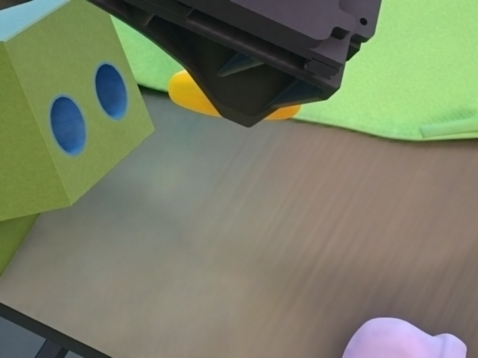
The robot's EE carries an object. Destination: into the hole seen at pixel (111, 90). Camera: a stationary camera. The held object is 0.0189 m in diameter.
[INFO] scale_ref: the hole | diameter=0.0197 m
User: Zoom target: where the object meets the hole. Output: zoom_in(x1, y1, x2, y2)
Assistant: zoom_in(80, 10, 250, 180)
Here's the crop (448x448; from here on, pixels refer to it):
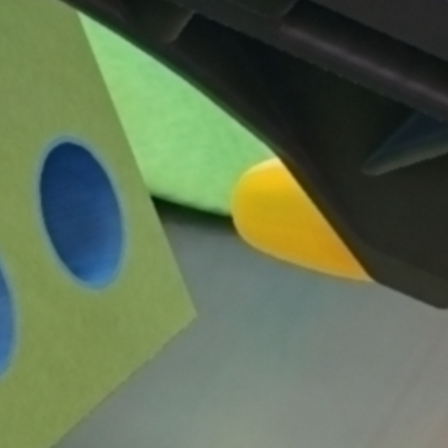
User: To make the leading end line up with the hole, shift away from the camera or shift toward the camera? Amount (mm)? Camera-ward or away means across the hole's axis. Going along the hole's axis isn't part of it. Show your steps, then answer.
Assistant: Leading end at (236, 204), hole at (81, 212)
Gap along the axis ≈ 17.3 mm
Pushed straight in, it lands at (131, 230)
Its miss has a component of 43.7 px away from the camera
Scale that way ≈ 3.77 px/mm
Offset = 43.7 / 3.77 = 11.6 mm
Final answer: Toward, 11.6 mm
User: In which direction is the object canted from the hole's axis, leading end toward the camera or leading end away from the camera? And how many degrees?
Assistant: Toward, 4 degrees
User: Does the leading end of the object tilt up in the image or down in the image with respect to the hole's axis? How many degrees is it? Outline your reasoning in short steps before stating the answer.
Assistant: Leading end at (236, 204)
10 mm back along its center line: (303, 208)
If it were straight, that would be at (298, 188)
The difference has a component of 20.4 px down in the image
At about 7.35 px/mm, that's 20.4 / 7.35 = 2.8 mm
Its back end leans asin(2.8 / 10) = 16° that way, so its leading end points up in the image
Final answer: Up, 16 degrees
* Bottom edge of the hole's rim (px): (100, 282)
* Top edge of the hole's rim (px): (63, 142)
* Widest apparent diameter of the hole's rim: 144 px
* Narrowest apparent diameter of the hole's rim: 75 px
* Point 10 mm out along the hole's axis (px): (143, 197)
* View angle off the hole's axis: 58 degrees
